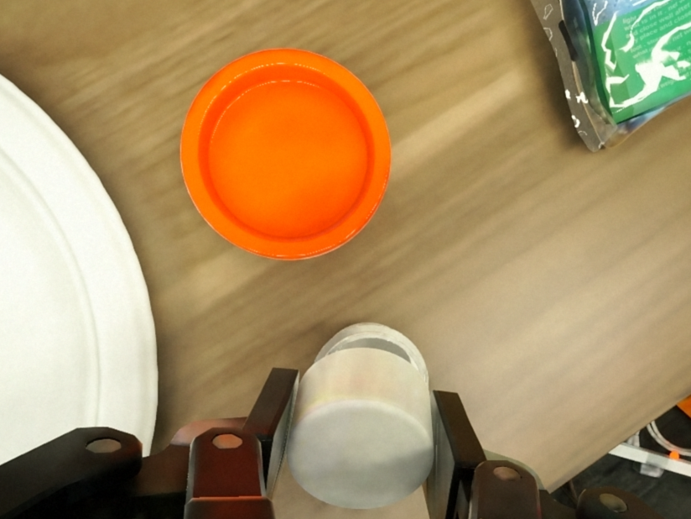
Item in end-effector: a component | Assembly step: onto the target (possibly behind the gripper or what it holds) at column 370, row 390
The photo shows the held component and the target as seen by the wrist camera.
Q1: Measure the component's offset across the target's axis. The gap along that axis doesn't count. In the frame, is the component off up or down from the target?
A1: down

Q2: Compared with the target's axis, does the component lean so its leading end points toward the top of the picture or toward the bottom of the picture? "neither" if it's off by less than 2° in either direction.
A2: Up

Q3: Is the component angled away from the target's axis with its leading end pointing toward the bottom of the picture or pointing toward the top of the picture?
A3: Up

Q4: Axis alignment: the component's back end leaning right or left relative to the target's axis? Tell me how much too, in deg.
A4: 2.3° left

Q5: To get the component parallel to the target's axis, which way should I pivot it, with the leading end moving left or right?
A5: Left
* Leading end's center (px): (363, 401)
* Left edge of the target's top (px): (312, 391)
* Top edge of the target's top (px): (370, 333)
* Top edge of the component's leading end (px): (361, 346)
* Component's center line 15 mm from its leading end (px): (360, 445)
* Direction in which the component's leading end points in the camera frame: [-0.03, -0.51, 0.86]
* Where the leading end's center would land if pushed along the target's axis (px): (363, 396)
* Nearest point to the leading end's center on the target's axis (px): (370, 395)
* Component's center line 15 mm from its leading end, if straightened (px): (363, 413)
